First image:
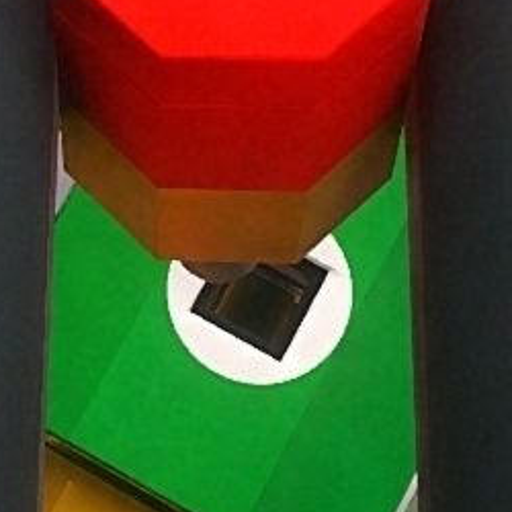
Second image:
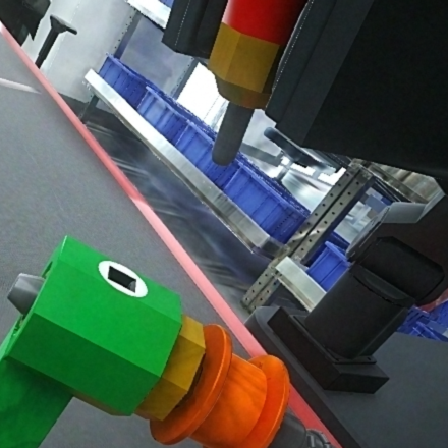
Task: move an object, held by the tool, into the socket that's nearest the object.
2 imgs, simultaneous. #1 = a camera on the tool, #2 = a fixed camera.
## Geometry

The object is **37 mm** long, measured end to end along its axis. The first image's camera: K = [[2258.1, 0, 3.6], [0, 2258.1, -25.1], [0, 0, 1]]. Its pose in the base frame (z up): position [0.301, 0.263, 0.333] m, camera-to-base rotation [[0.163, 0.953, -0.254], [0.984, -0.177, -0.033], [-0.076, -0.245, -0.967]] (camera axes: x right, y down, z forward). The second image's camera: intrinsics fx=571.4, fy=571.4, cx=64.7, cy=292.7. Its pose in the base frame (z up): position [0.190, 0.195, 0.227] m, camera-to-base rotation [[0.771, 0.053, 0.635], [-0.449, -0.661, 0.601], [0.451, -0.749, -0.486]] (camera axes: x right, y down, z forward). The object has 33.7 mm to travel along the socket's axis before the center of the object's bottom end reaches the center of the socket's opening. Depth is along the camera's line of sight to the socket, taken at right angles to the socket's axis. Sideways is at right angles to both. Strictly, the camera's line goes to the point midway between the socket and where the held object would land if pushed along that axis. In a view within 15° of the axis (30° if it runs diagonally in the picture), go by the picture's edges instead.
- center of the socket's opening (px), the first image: [259, 290]
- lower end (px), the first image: [217, 255]
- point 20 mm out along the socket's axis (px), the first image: [270, 255]
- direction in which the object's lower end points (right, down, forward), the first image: [0.05, 0.52, 0.85]
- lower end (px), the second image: [220, 163]
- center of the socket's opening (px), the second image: [122, 278]
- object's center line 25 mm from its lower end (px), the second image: [269, 32]
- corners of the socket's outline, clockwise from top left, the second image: [111, 265], [135, 278], [134, 291], [109, 278]
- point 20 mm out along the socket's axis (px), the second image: [169, 207]
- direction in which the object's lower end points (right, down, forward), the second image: [-0.18, 0.78, 0.61]
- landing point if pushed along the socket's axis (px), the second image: [134, 289]
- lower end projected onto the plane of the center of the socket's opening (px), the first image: [210, 315]

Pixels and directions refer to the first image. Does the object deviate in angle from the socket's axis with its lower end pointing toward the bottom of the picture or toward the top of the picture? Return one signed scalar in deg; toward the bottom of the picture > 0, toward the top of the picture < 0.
17

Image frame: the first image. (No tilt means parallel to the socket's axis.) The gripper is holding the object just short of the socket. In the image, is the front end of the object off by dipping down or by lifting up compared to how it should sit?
down

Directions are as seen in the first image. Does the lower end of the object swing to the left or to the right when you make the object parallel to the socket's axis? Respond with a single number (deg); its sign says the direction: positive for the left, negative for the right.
-1

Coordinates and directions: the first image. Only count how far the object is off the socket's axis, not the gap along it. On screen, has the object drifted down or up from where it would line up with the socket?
Down

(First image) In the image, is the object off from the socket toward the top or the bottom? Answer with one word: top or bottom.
bottom
